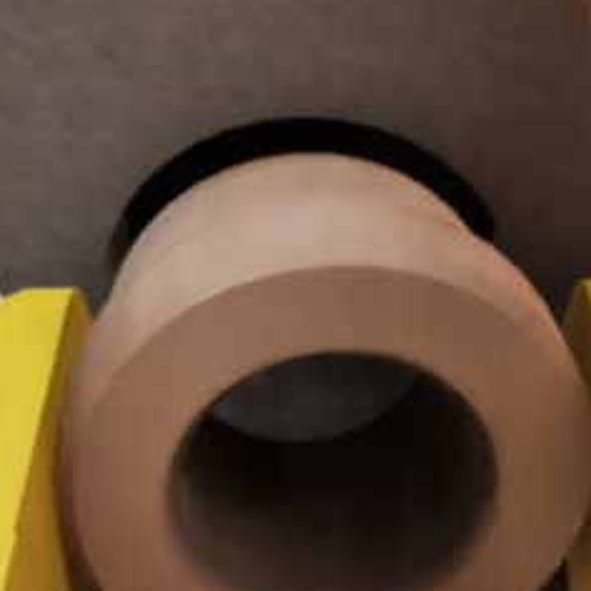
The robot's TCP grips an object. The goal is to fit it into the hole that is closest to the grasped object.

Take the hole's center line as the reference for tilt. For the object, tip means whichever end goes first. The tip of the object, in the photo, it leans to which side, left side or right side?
left

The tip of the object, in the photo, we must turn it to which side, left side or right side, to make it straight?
right

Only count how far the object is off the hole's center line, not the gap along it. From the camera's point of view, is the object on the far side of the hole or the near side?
The near side

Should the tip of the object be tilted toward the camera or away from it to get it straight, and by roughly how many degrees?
Toward the camera, 8°

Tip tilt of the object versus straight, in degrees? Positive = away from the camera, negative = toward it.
+8°
